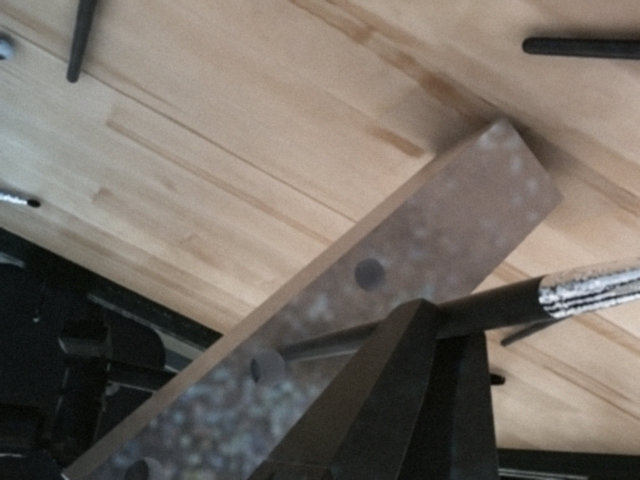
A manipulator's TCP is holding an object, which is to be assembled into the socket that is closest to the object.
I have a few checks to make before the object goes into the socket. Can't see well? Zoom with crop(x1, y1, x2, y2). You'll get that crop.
crop(220, 280, 350, 410)
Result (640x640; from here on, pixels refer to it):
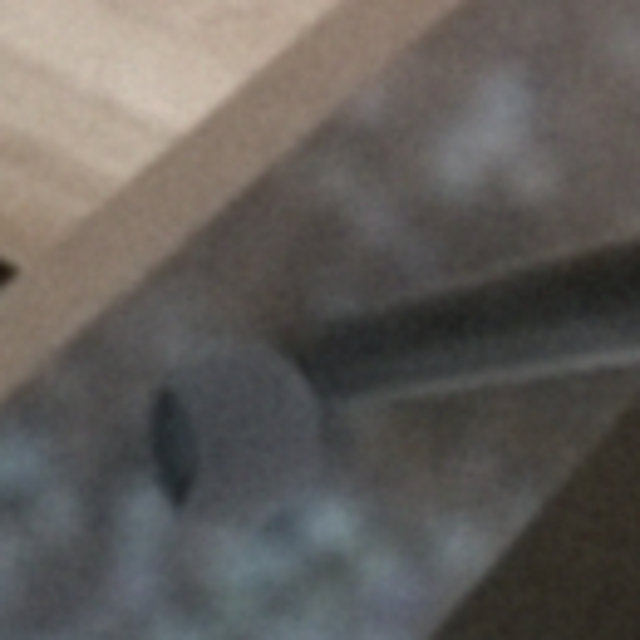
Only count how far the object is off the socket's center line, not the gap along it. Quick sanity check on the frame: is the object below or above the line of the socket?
Above
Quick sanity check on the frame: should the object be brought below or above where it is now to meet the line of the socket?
Below
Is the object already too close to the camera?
No
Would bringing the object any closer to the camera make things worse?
No
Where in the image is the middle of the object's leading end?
(339, 359)
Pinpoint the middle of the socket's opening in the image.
(233, 433)
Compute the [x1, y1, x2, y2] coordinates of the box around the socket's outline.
[143, 338, 322, 529]
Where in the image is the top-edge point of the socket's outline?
(215, 338)
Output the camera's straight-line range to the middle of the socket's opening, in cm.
20.1 cm
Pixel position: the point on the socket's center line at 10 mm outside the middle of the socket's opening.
(298, 421)
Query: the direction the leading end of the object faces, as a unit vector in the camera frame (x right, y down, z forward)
[-0.39, 0.21, 0.90]
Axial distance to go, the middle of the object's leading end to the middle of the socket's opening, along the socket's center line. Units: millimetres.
1 mm
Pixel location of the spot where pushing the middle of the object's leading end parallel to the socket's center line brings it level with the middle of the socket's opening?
(333, 361)
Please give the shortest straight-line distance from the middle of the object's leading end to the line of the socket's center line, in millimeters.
7 mm
